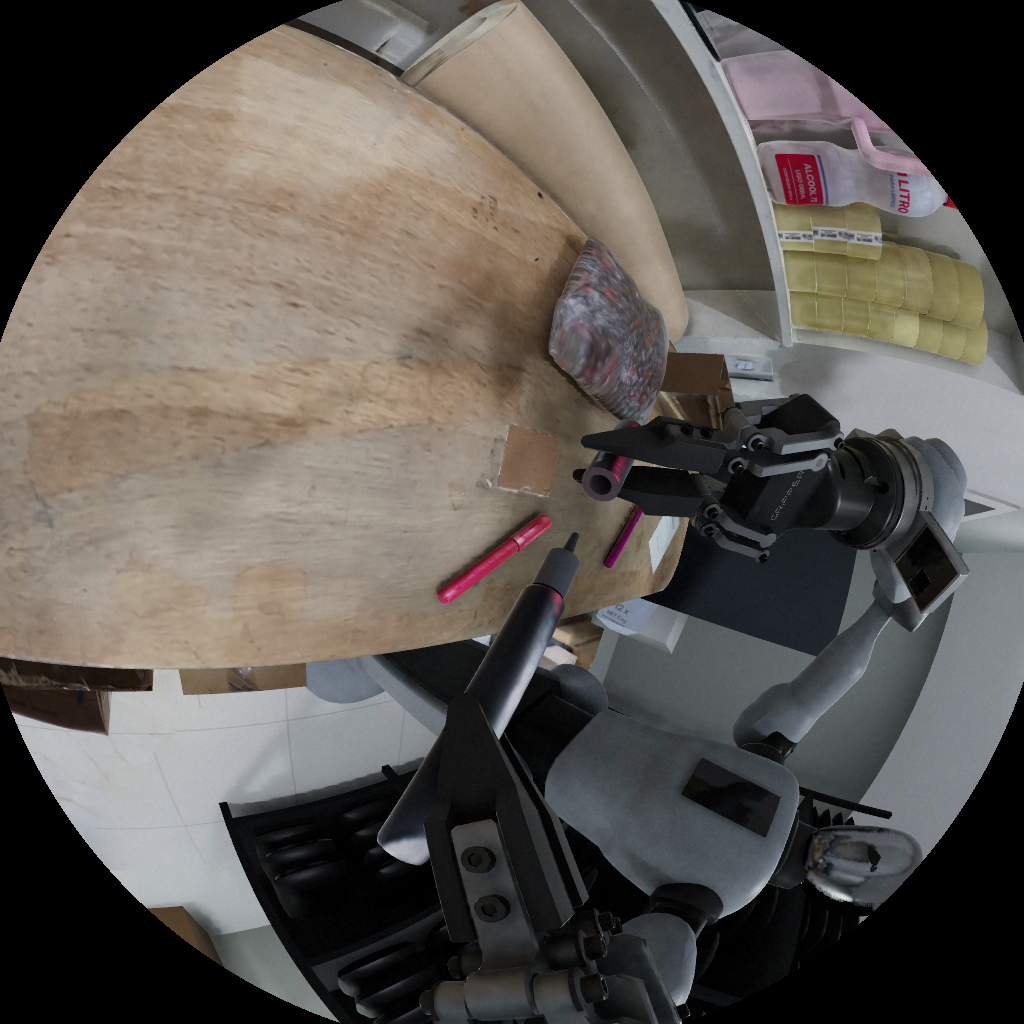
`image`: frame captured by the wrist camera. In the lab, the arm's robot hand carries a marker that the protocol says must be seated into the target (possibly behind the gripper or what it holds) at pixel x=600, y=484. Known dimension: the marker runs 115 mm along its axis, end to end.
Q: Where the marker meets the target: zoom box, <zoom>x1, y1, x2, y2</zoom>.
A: <zoom>470, 440, 670, 640</zoom>
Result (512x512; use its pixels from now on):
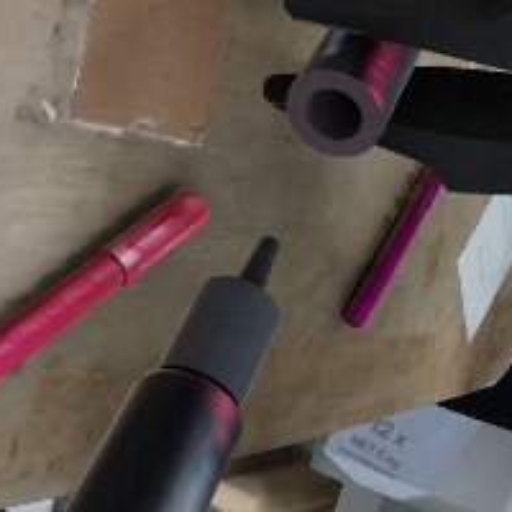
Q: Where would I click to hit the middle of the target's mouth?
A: (333, 114)
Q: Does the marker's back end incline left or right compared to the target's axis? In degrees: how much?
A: right, 4°
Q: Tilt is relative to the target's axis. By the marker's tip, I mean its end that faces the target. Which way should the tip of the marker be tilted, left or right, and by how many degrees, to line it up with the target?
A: Right, 4 degrees
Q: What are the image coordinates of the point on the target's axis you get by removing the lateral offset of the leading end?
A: (286, 196)
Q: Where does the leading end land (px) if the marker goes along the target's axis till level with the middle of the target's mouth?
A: (318, 158)
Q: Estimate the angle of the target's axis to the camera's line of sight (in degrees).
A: 38°
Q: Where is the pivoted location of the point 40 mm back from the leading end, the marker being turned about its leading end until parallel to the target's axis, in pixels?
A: (137, 460)
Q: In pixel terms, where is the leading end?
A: (270, 241)
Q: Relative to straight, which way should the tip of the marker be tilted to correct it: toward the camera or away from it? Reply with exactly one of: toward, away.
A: away
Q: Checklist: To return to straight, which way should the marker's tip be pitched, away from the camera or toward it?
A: The tip should be pitched 4° away from the camera.
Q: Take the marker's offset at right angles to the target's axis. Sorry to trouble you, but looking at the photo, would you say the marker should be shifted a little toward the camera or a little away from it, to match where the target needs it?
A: toward
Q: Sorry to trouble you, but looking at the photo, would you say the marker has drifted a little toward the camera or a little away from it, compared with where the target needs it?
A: away
